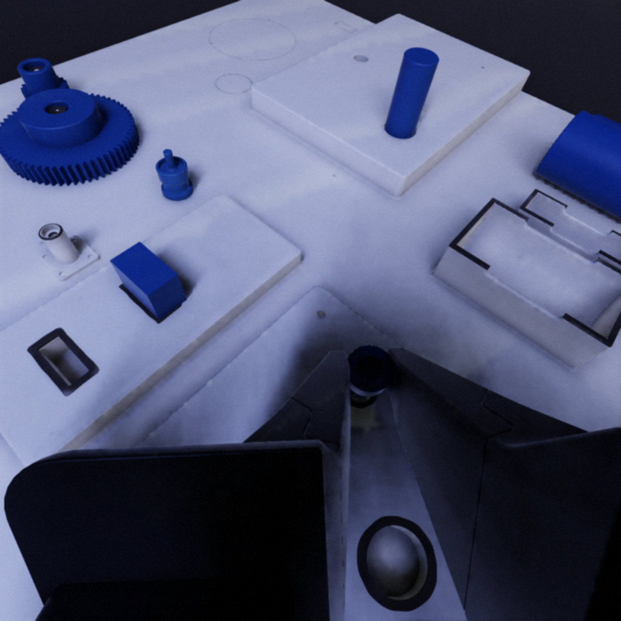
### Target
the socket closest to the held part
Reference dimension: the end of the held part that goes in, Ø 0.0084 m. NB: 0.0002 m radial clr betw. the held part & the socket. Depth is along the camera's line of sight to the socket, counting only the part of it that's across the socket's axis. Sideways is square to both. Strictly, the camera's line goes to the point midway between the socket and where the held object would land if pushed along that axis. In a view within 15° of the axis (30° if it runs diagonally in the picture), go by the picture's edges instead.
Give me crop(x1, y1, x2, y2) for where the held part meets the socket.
crop(320, 320, 420, 420)
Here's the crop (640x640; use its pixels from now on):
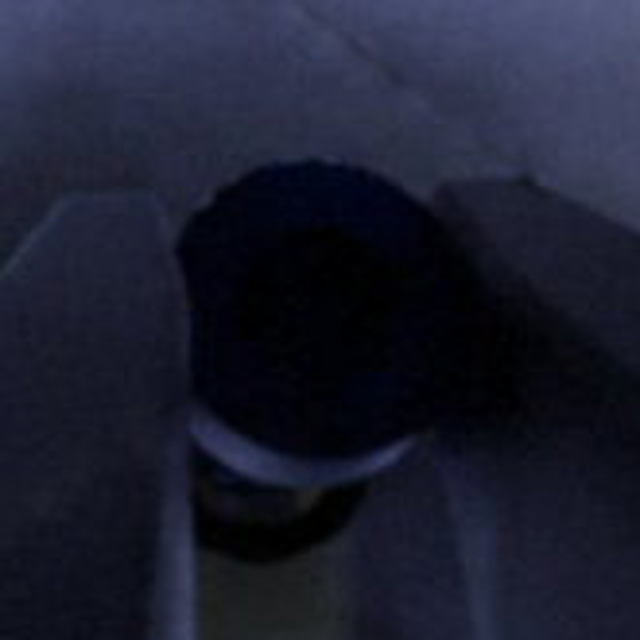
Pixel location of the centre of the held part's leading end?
(254, 423)
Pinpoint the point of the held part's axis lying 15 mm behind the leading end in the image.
(280, 373)
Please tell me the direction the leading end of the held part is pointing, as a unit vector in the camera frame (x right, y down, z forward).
[0.04, 0.34, 0.94]
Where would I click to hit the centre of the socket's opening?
(252, 443)
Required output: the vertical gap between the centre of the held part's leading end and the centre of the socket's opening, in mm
2.6 mm
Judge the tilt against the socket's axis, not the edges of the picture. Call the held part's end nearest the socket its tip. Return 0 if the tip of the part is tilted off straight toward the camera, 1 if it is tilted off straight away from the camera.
1
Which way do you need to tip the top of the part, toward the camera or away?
away
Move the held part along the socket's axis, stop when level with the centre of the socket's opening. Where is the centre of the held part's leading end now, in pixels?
(245, 440)
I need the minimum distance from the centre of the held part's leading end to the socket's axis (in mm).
0.4 mm
